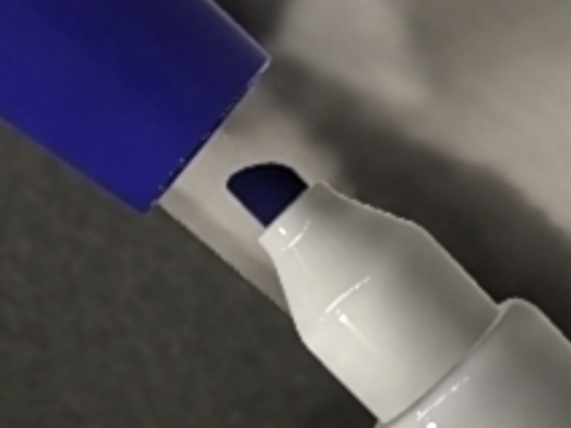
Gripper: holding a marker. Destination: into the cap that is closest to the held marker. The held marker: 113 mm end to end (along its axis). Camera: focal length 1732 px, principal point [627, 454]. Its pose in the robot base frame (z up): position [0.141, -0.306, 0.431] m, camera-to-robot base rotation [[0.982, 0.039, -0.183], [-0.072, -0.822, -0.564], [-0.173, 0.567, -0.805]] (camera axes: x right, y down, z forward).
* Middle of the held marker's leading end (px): [237, 170]
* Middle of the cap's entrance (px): [208, 136]
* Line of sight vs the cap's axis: 89 deg
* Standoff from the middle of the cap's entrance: 3.2 mm
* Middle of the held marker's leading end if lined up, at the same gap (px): [241, 164]
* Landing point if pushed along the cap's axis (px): [203, 142]
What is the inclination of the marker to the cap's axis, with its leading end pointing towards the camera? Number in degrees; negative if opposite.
-3
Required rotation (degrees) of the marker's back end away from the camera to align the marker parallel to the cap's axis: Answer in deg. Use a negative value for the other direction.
3
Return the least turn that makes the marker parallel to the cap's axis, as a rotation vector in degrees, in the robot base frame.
[5, 5, 4]
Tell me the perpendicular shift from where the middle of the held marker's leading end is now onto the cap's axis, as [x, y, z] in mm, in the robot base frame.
[0.4, 0.4, -0.2]
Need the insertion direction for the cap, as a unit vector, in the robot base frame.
[-0.71, 0.71, 0.00]
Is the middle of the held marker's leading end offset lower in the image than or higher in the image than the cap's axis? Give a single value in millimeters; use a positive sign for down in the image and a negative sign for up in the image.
0.6
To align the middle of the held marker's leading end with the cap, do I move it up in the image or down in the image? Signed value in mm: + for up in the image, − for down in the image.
0.6
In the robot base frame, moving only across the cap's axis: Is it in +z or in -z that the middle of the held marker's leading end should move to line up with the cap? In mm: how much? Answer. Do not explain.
0.2 mm -z
